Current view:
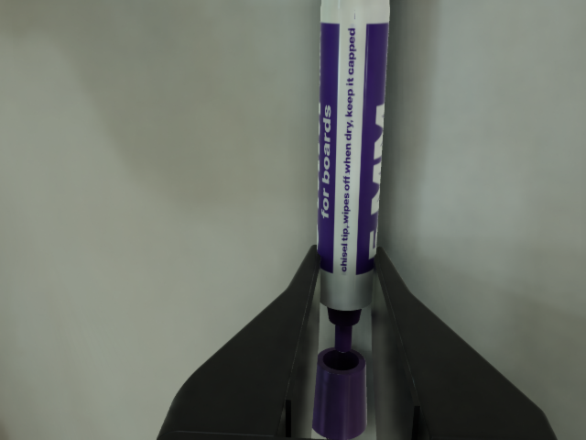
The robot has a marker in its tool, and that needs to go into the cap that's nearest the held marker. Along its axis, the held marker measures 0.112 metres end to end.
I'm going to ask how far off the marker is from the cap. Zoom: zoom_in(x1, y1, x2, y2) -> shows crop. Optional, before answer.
zoom_in(260, 250, 420, 410)
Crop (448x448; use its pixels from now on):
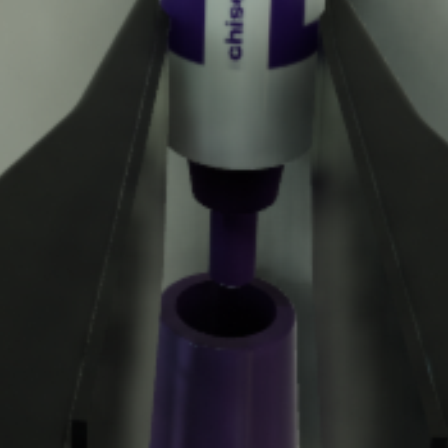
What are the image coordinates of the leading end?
(231, 288)
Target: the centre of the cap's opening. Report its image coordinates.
(226, 307)
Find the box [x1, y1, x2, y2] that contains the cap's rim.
[175, 279, 276, 337]
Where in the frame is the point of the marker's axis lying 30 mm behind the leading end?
(240, 35)
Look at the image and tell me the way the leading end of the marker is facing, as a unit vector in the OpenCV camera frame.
[0.00, 0.93, 0.37]
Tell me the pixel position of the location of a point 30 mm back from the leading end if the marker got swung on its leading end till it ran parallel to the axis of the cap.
(243, 31)
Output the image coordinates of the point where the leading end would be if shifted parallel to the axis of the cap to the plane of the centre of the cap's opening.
(229, 325)
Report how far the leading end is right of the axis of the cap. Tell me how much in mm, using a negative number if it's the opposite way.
0.5
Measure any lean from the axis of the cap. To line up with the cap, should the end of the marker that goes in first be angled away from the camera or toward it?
toward
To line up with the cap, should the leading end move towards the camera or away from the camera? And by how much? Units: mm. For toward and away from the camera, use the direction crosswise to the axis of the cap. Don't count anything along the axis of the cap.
Away, 3.2 mm
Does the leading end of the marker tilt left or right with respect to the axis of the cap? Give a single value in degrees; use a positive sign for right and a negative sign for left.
1
